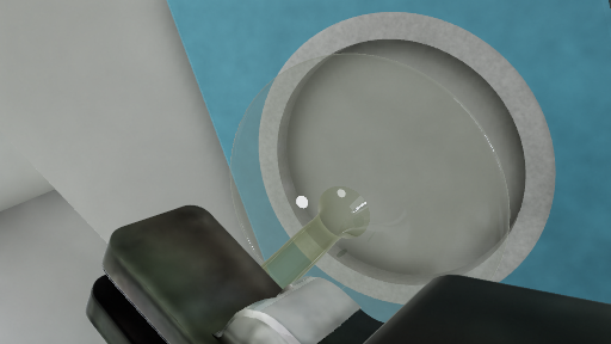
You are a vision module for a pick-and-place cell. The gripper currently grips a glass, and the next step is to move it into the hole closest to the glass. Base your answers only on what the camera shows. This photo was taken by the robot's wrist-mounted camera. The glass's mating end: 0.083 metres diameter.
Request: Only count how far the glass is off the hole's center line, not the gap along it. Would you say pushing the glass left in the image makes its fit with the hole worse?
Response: No
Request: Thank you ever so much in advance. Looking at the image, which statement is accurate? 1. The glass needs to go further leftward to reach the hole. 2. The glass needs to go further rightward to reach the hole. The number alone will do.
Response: 1
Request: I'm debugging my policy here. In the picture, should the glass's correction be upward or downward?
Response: Downward
